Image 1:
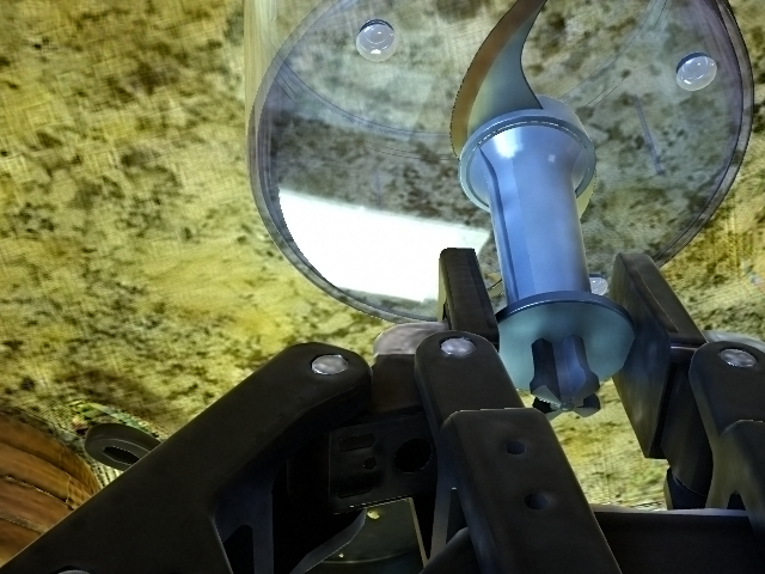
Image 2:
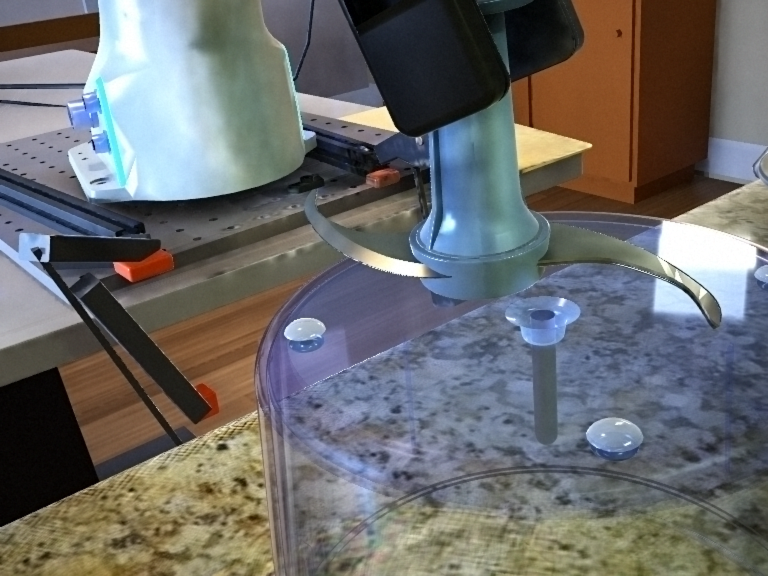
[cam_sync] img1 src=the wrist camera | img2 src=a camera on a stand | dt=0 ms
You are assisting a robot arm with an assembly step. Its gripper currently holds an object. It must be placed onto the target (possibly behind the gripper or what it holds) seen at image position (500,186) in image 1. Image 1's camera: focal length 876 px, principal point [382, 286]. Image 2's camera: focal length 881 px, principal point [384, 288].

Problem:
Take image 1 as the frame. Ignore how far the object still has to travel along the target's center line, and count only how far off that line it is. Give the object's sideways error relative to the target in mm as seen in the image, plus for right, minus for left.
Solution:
+7 mm
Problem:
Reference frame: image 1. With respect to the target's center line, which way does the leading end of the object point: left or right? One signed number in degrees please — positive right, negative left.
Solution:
3
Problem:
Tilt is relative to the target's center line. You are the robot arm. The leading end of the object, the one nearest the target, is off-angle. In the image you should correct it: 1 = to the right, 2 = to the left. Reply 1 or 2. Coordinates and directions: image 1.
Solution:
2
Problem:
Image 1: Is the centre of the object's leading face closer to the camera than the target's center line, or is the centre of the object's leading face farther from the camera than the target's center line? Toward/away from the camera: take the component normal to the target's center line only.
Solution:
closer
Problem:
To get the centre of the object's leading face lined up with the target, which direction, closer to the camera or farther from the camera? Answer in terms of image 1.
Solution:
farther
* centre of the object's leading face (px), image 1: [522, 141]
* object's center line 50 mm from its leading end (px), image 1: [551, 319]
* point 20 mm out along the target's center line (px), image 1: [513, 247]
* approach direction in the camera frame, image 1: [-0.05, -0.74, 0.67]
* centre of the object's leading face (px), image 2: [481, 271]
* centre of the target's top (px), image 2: [545, 301]
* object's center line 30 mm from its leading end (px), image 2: [472, 134]
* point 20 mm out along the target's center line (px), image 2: [543, 206]
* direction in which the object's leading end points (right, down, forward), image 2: [0.11, 0.88, 0.45]
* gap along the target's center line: 3 mm
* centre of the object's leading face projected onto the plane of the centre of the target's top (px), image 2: [482, 284]
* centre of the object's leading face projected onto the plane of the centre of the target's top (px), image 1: [520, 133]
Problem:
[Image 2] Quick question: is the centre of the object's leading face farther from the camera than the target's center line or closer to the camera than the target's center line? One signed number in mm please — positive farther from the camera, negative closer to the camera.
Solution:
9
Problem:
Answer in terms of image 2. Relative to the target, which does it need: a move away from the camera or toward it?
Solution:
toward
